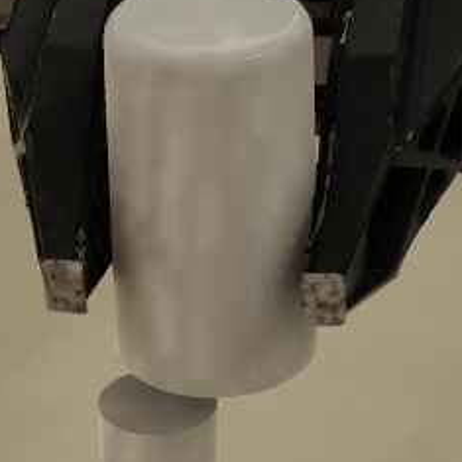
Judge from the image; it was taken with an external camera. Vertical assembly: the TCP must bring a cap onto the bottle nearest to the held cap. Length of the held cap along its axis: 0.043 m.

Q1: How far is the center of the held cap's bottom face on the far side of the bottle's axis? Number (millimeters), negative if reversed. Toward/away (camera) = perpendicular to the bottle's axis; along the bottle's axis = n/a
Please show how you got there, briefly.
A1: Leading end at (217,343), bottle at (157,395)
Gap along the axis ≈ 7.5 mm
Pushed straight on, it lands at (218,396)
Its miss has a component of 1.6 px nearer to the camera
Scale that way ≈ 4.61 px/mm
Offset = 1.6 / 4.61 = 0.3 mm
Final answer: -0.3
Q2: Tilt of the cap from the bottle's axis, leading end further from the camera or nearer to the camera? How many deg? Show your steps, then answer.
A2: Leading end at (217,343)
30 mm back along its center line: (210,116)
If it were straight, that would be at (214,117)
The difference has a component of 1.0 px further from the camera
At about 4.17 px/mm, that's 1.0 / 4.17 = 0.2 mm
Its back end leans asin(0.2 / 30) = 0° that way
Final answer: 0°
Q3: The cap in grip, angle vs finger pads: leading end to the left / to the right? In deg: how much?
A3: Left, 1°
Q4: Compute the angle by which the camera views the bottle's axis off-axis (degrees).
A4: 56°
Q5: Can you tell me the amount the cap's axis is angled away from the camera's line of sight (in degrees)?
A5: 58°
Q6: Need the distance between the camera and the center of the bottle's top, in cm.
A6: 31.7 cm
